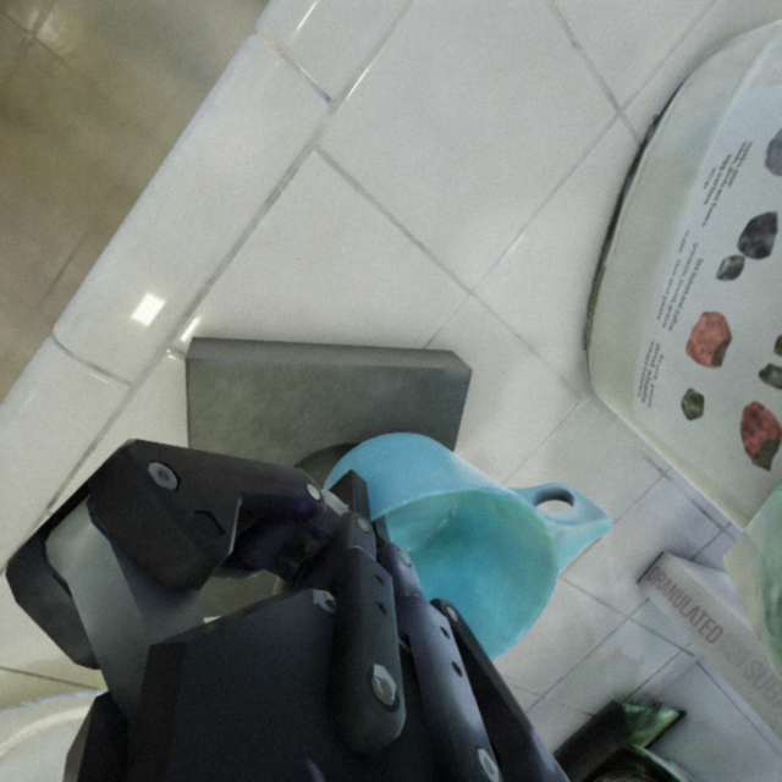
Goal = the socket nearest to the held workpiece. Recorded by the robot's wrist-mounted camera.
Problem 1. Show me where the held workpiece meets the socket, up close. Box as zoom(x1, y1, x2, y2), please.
zoom(220, 260, 570, 610)
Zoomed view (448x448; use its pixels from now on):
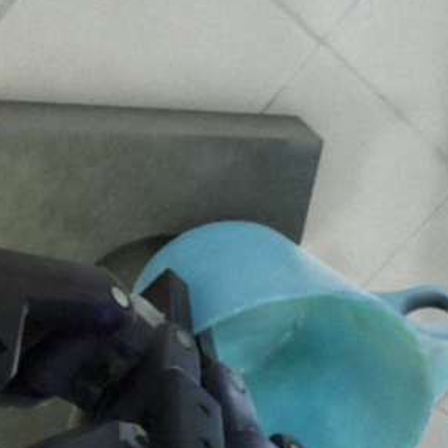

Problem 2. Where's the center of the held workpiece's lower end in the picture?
[219, 297]

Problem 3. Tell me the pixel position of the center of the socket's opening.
[161, 315]

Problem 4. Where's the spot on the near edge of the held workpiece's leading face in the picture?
[197, 225]

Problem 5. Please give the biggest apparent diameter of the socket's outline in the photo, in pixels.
189 px

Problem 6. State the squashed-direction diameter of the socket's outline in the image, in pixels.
146 px

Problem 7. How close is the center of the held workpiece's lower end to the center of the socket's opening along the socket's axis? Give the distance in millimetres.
23 mm

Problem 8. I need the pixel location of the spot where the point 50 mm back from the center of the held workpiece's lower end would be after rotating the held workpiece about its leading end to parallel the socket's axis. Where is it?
[261, 398]

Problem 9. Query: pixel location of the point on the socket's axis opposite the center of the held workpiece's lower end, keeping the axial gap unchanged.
[171, 353]

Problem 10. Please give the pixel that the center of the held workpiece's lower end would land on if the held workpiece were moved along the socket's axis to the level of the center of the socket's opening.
[204, 262]

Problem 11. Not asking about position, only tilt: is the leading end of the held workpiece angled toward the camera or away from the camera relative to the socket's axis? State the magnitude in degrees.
0°

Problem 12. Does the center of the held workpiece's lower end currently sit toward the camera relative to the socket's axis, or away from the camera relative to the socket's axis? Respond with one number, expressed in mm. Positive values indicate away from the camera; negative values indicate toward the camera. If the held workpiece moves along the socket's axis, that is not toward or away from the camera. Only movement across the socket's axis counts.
-18

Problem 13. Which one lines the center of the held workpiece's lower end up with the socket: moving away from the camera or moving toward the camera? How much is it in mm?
away, 18 mm
